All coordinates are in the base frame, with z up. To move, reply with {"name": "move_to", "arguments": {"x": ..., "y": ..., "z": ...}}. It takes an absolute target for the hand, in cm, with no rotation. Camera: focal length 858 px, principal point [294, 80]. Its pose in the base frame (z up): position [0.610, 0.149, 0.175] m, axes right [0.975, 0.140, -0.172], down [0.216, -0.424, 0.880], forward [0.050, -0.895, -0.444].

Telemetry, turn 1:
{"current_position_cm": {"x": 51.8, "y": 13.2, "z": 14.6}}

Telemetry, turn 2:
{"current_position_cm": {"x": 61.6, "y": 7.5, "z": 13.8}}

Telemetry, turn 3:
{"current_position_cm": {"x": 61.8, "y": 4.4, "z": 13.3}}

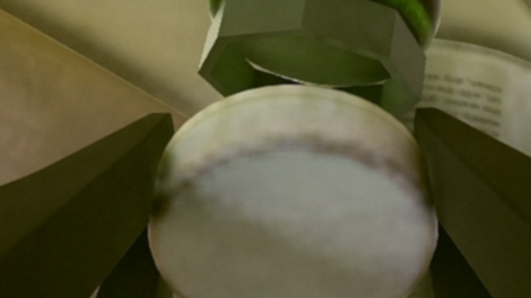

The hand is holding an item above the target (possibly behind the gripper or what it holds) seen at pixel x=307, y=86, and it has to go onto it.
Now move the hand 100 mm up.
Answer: {"name": "move_to", "arguments": {"x": 61.8, "y": 4.4, "z": 23.3}}

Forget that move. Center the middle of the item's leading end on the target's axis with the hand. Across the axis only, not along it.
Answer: {"name": "move_to", "arguments": {"x": 61.7, "y": 4.8, "z": 13.3}}
